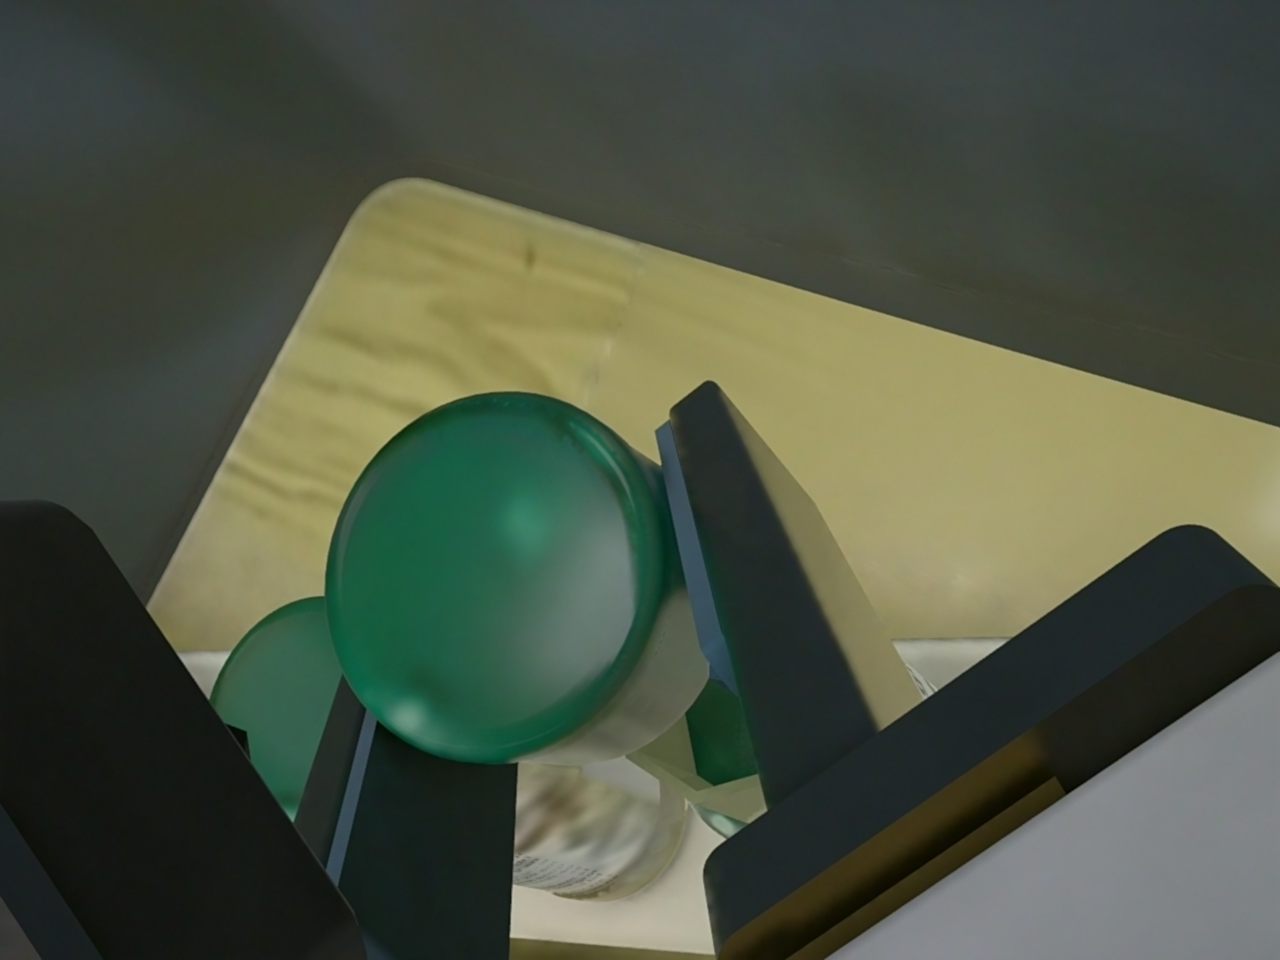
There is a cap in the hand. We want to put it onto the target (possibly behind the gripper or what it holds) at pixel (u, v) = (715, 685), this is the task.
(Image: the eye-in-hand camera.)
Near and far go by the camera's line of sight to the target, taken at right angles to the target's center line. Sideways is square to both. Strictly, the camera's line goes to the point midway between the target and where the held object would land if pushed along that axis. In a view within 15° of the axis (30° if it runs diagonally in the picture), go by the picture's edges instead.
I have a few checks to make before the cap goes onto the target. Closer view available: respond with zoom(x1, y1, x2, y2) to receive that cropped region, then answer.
zoom(300, 290, 970, 960)
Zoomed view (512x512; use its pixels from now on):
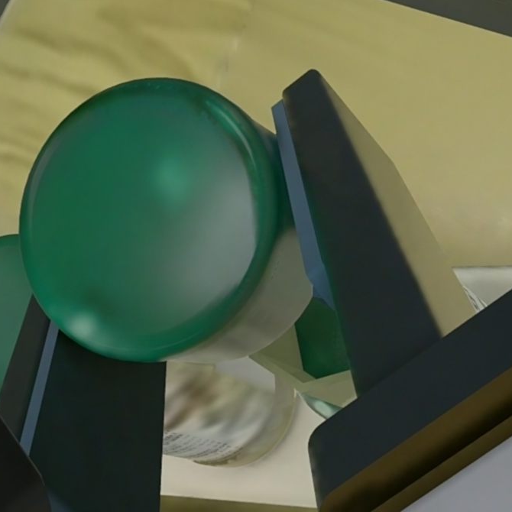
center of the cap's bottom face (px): (212, 238)
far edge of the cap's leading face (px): (117, 188)
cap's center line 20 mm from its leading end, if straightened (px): (137, 197)
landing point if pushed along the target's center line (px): (295, 285)
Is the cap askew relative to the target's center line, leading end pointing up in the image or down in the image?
up
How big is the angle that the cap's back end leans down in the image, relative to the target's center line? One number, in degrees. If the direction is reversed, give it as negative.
4
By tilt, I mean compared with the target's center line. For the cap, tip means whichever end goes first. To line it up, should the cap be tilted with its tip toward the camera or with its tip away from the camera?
Tilt it 8° with its tip toward the camera.
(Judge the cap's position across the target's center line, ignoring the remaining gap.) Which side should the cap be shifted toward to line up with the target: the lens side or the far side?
the lens side
